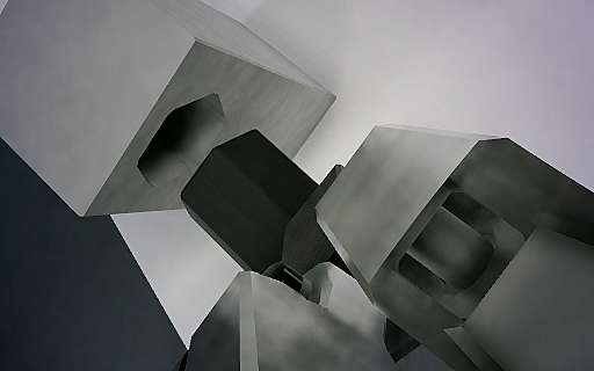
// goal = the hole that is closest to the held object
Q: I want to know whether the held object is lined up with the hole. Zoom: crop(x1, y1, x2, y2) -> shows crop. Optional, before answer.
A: crop(120, 20, 360, 260)
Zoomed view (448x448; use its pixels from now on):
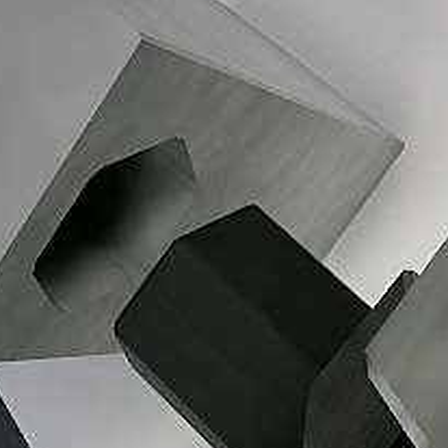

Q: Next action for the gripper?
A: It's lined up and straight, so guide it straight in.

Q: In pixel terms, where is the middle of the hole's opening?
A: (120, 227)

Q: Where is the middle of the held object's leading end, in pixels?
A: (188, 282)

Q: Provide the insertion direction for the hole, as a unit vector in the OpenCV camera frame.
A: [-0.73, -0.62, 0.29]

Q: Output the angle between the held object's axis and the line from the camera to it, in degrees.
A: 68°

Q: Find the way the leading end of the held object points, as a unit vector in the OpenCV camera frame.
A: [-0.71, -0.65, 0.28]

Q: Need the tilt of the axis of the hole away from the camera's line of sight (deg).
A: 63°

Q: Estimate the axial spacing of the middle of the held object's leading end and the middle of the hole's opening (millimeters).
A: 10.1 mm

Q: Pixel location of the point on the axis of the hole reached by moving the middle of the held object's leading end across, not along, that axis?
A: (185, 285)

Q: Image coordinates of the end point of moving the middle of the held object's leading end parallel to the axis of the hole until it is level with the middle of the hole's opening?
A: (123, 225)
